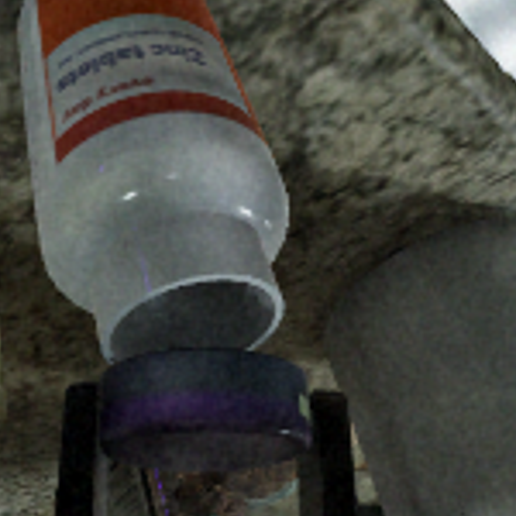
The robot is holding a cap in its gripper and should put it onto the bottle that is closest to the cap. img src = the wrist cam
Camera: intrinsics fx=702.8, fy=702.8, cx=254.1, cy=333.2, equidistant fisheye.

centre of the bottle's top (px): [193, 331]
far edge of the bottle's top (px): [204, 371]
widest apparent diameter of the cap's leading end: 209 px
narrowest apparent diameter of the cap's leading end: 65 px
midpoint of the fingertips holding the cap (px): [203, 405]
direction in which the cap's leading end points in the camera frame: [-0.03, -0.93, 0.37]
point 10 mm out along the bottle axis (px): [207, 379]
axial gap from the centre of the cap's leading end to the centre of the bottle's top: 5.8 mm
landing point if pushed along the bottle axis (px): [196, 356]

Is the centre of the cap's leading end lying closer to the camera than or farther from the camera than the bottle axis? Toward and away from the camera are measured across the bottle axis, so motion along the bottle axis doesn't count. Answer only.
farther

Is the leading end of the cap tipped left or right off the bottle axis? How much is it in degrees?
14 deg right

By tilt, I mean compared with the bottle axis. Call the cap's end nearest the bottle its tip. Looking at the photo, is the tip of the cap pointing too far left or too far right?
It's pointing too far right.

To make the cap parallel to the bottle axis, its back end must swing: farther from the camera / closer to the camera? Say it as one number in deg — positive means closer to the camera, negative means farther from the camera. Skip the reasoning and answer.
7

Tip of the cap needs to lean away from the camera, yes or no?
Yes
